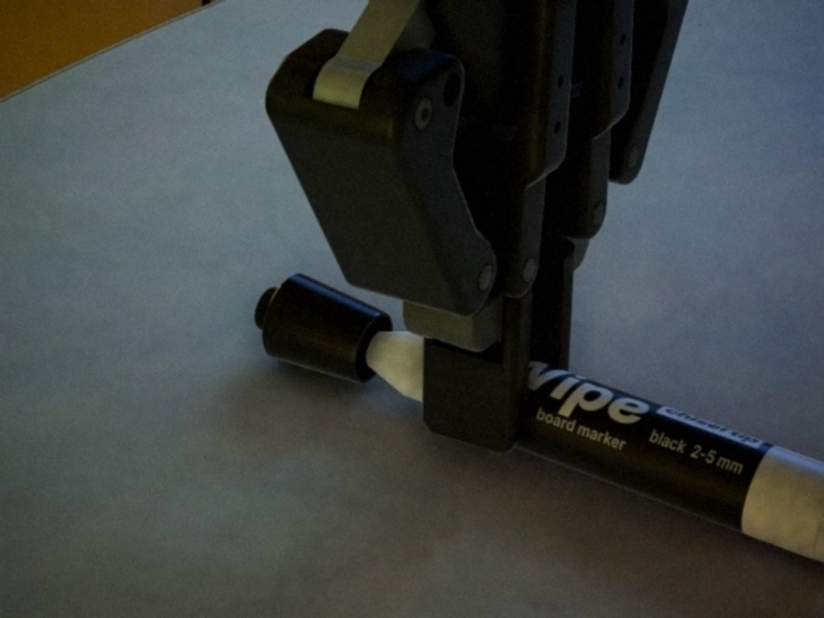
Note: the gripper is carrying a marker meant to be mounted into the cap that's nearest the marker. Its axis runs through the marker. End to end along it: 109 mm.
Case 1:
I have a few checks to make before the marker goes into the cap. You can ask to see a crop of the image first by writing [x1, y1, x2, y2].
[320, 290, 430, 400]
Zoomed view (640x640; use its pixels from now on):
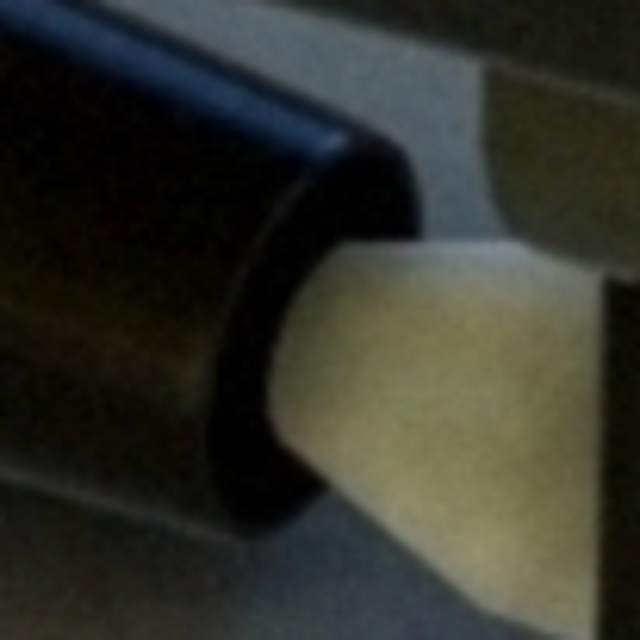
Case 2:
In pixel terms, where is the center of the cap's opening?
(311, 337)
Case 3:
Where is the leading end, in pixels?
(324, 343)
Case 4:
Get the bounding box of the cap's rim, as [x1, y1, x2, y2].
[207, 152, 413, 521]
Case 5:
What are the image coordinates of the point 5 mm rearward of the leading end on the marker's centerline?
(439, 385)
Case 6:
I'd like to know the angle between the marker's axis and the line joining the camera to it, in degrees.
65
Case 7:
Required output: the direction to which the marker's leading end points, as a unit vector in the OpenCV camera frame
[-0.86, -0.31, 0.41]
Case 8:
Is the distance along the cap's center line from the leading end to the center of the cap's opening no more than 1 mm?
yes
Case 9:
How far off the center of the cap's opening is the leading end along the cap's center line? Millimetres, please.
0.3 mm
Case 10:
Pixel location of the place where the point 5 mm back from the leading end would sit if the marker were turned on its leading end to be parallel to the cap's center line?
(439, 386)
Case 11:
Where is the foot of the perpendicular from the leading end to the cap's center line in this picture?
(317, 340)
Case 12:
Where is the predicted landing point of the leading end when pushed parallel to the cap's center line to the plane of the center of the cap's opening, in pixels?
(318, 341)
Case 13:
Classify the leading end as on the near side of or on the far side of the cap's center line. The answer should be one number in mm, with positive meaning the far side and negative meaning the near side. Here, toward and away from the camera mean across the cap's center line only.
0.7
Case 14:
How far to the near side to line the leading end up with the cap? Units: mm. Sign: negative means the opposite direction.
0.7
